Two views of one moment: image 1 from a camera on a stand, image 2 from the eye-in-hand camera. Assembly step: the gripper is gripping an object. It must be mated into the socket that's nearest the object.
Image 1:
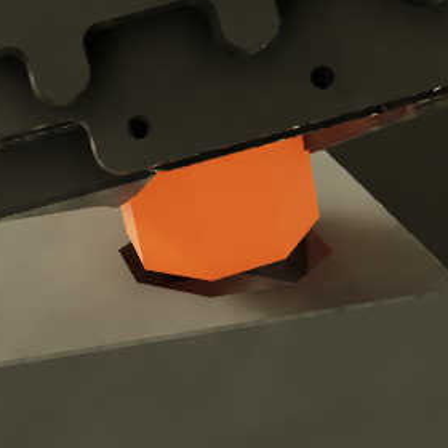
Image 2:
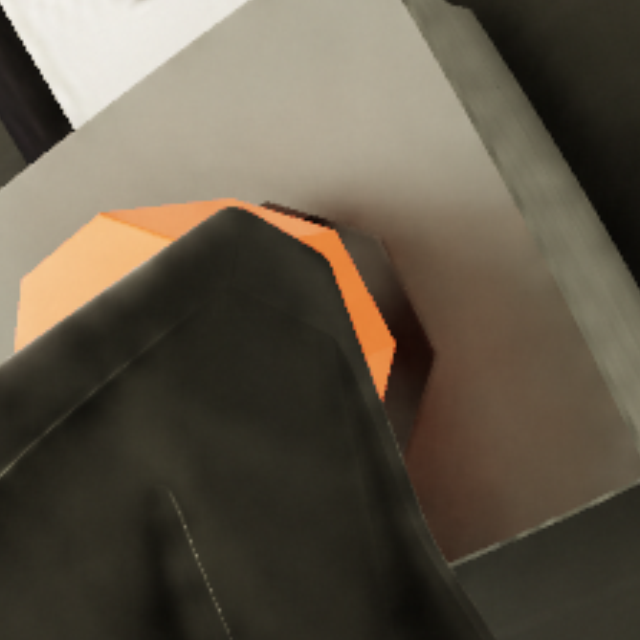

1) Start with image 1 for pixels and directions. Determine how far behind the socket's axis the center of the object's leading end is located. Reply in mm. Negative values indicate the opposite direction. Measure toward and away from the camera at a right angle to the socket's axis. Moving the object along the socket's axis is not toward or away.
+1.5
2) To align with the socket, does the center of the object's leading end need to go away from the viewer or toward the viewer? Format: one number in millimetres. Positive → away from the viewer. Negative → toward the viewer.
-1.5
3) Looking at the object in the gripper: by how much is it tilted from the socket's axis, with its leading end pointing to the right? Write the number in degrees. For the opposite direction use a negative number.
+7
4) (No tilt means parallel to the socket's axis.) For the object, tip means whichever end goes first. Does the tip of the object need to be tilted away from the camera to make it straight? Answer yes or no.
no
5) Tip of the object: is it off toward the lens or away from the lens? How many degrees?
Away from the lens, 8°
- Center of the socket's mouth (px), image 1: [223, 250]
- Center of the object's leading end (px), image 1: [221, 226]
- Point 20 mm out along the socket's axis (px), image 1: [217, 135]
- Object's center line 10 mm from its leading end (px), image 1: [211, 173]
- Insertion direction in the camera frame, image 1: [0.10, 0.93, 0.37]
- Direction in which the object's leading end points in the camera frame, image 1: [0.23, 0.85, 0.48]
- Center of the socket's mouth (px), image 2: [277, 365]
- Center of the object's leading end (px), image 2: [257, 352]
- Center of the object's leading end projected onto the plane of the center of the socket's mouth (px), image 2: [274, 351]
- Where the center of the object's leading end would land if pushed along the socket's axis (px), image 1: [223, 247]
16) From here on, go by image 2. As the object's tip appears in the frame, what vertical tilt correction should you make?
Tip tilted down
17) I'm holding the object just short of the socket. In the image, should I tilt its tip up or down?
Down
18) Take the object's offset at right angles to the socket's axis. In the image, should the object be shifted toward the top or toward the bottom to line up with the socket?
Toward the bottom
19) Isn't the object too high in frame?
Yes
